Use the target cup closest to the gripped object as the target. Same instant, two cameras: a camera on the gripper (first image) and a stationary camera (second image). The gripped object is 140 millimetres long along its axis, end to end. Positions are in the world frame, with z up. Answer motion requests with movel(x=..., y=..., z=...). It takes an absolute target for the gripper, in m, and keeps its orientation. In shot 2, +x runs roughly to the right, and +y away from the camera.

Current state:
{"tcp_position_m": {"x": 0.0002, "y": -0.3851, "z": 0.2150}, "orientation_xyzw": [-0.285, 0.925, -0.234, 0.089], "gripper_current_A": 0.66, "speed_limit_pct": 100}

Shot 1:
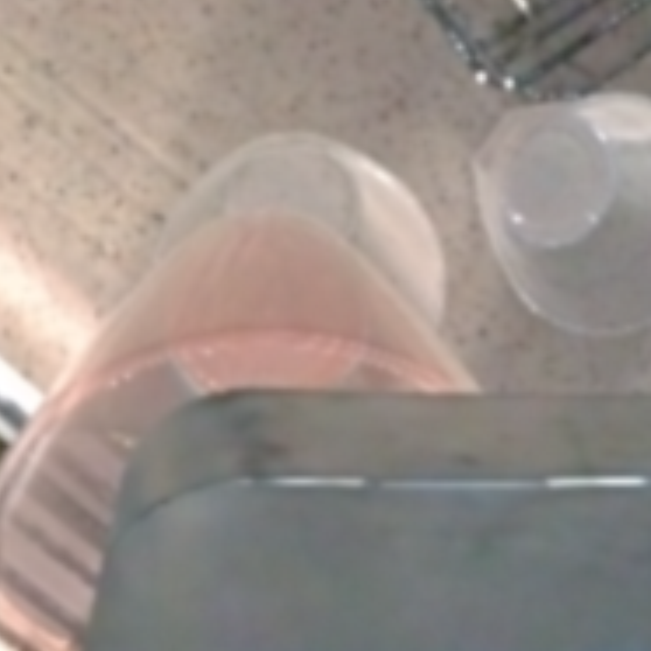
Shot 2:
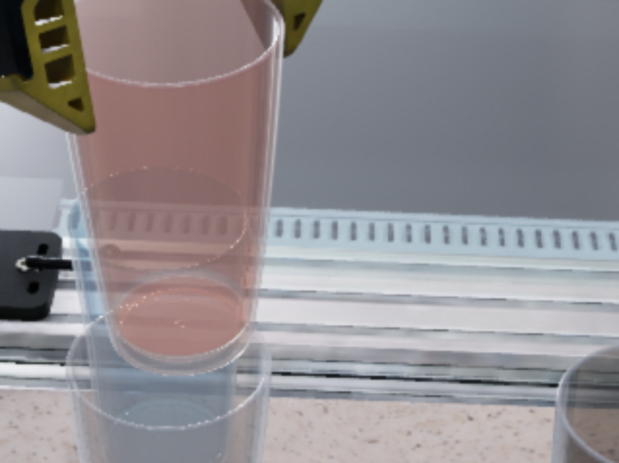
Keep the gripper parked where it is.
movel(x=0.0002, y=-0.3851, z=0.2150)
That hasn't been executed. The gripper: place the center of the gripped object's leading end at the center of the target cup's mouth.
movel(x=-0.0049, y=-0.3935, z=0.2064)
